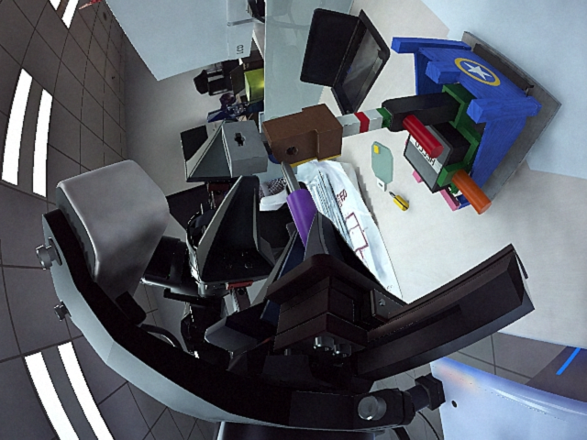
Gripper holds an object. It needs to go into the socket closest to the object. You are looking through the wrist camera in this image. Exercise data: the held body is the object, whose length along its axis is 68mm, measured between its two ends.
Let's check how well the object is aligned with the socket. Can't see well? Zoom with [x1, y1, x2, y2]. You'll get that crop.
[220, 120, 320, 220]
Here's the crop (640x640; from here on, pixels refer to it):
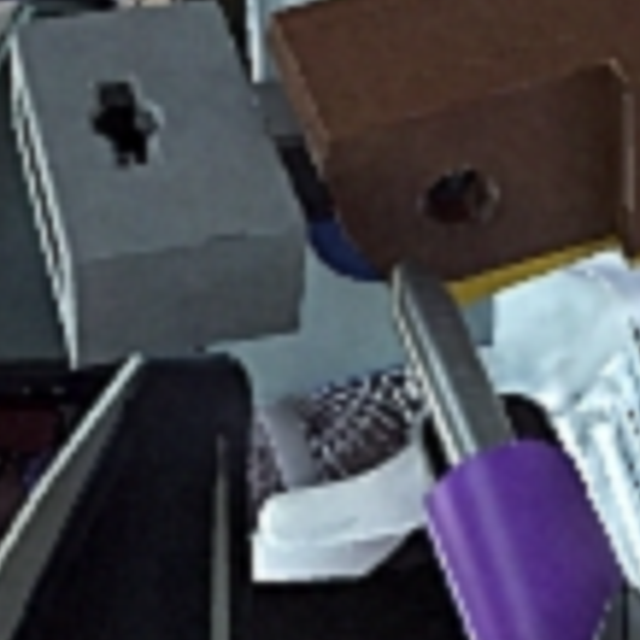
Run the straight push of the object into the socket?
Not yet. Swing the object's rear end 4 degrees closer to the camera, pivoting on its leading end. Move the object 8.1 mm right and 1.7 mm closer to the camera. Then guide it straight in.
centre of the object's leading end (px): (406, 269)
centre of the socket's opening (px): (458, 202)
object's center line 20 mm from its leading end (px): (466, 410)
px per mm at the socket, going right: 9.3
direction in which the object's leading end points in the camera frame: [-0.32, -0.83, 0.46]
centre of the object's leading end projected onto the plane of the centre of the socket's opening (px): (395, 244)
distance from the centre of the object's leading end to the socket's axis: 8.3 mm
